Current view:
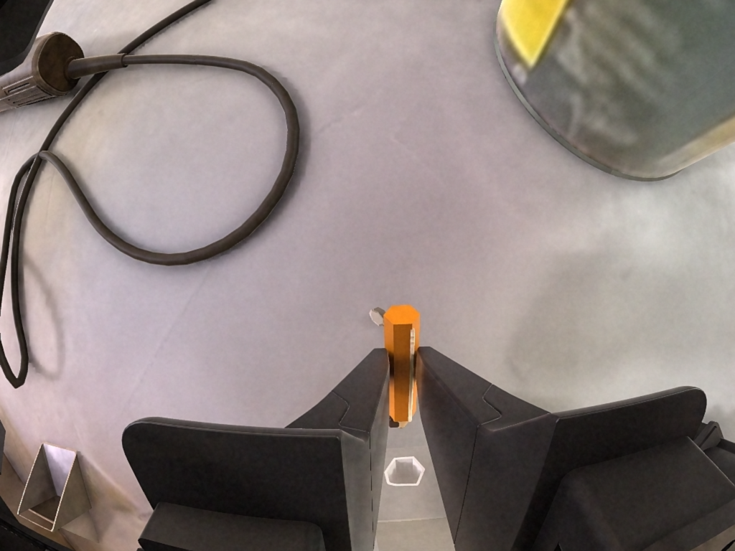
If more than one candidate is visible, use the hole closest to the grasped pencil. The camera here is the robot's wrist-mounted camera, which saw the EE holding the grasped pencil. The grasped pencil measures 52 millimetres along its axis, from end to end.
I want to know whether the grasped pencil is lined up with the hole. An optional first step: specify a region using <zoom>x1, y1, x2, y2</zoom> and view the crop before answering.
<zoom>270, 320, 470, 520</zoom>
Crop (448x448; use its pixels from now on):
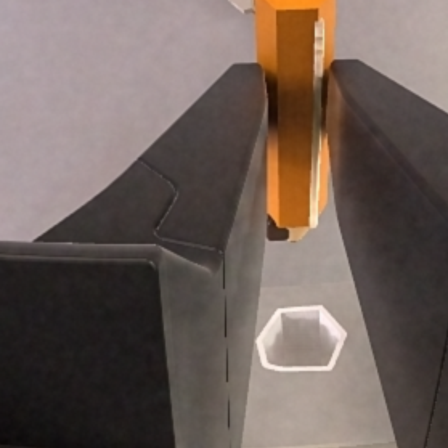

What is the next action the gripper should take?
Tilt the grasped pencil's tail end 3° to the left and 7° away from the viewer, pivoting on its leading end. Shift the grasped pencil 8.7 mm toward the viewer. Then push it straight in.
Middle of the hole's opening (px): [301, 339]
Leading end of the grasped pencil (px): [293, 242]
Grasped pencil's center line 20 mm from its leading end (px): [294, 163]
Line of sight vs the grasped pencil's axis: 36°
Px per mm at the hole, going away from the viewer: 4.6
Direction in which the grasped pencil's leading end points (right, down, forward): [0.05, 0.86, 0.51]
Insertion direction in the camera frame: [0.10, 0.91, 0.39]
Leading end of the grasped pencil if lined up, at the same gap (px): [297, 282]
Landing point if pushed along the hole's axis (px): [297, 301]
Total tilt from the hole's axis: 8°
